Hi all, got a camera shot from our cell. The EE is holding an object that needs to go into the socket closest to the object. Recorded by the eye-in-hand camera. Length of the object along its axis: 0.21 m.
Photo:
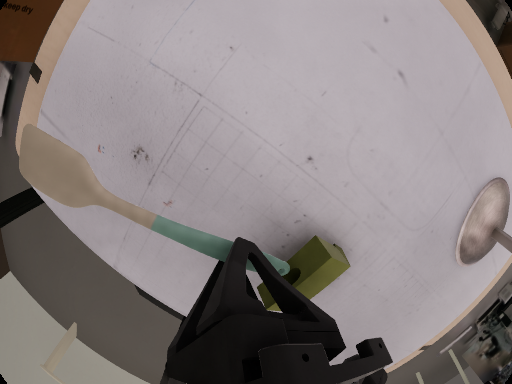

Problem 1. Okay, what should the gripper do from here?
Swing the object's rear end 12° towards the camera, pivoting on its leading end. Shift the object 5.1 mm down in the image and 3.7 mm away from the camera. Then guide it straight in.
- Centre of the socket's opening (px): (289, 278)
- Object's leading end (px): (288, 271)
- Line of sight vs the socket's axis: 36°
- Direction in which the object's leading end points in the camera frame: [0.80, 0.42, 0.42]
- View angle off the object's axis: 49°
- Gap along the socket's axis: 9.8 mm
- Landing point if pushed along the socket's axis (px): (295, 273)
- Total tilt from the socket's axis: 12°
